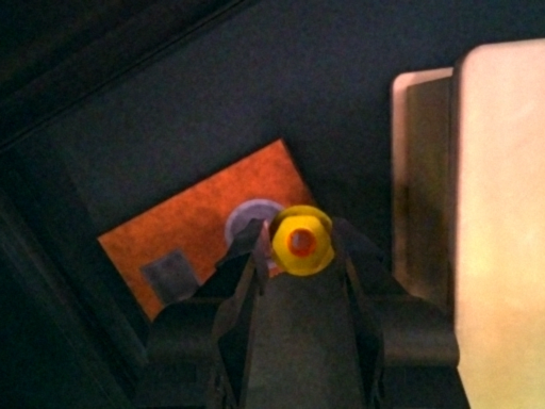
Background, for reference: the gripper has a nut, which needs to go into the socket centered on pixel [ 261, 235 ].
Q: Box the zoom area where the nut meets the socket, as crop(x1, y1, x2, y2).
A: crop(190, 30, 440, 280)
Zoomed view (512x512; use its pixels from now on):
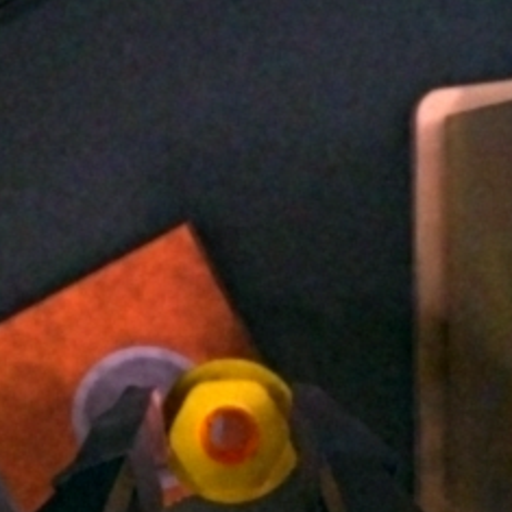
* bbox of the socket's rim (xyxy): [83, 357, 211, 479]
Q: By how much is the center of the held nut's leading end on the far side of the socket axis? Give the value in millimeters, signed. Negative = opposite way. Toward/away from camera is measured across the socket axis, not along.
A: -15.1
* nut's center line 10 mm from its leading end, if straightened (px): x=229, y=444
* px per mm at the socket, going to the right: 3.4
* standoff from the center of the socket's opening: 38.2 mm
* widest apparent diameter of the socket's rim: 129 px
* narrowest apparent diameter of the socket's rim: 121 px
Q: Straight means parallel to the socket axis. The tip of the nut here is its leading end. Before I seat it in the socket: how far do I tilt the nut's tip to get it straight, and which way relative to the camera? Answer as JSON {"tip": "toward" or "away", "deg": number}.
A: {"tip": "toward", "deg": 13.3}
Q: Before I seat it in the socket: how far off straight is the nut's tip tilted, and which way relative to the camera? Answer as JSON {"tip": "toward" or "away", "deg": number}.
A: {"tip": "away", "deg": 13.3}
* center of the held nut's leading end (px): x=229, y=429
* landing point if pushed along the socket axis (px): x=230, y=385
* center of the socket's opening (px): x=146, y=419
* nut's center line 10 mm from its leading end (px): x=229, y=434
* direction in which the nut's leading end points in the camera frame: [0.10, -0.01, 1.00]
